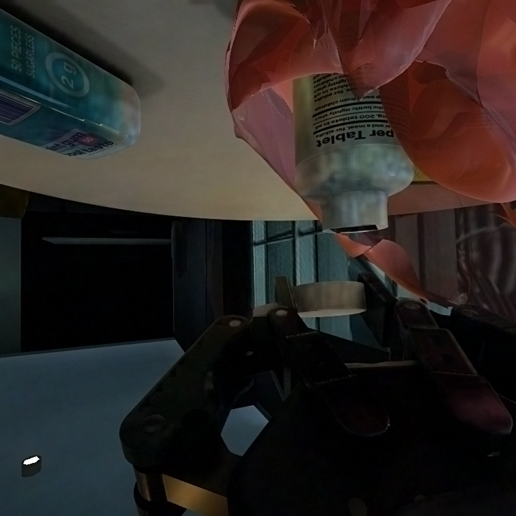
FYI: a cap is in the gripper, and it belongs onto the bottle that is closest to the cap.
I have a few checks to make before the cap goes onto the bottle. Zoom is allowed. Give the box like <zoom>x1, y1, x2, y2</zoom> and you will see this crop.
<zoom>200, 140, 410, 350</zoom>
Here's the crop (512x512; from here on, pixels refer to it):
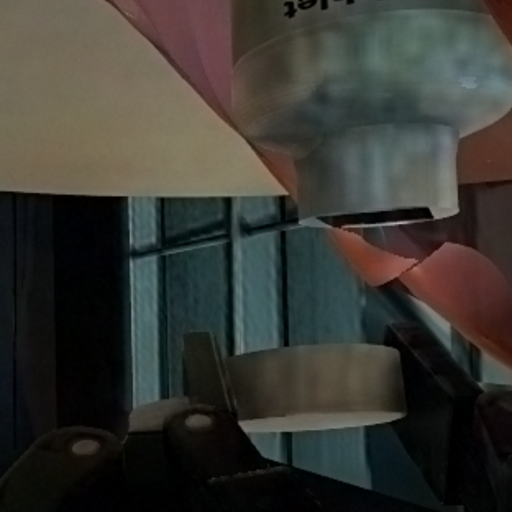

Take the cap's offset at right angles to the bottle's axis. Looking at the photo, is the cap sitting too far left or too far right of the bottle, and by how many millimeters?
Too far left, 16 mm

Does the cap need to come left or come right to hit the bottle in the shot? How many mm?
Right, 16 mm

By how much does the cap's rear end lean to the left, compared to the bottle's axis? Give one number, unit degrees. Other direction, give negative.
-4

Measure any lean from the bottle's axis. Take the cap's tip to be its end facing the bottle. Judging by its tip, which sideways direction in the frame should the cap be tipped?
Right

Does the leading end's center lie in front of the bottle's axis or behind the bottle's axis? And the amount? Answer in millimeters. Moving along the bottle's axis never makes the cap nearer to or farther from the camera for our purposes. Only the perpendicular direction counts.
Hard to tell from this view: somewhere between 1 mm behind and 12 mm behind. I'd look again from closer, or from another side.

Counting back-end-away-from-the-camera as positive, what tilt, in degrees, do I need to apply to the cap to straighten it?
12 degrees

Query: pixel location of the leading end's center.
(302, 362)

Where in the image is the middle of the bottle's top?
(376, 218)

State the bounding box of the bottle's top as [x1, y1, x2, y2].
[299, 206, 458, 227]

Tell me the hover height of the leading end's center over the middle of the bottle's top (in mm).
29 mm

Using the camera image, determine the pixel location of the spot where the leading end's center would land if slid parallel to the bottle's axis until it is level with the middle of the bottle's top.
(296, 225)

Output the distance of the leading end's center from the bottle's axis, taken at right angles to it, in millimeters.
17 mm
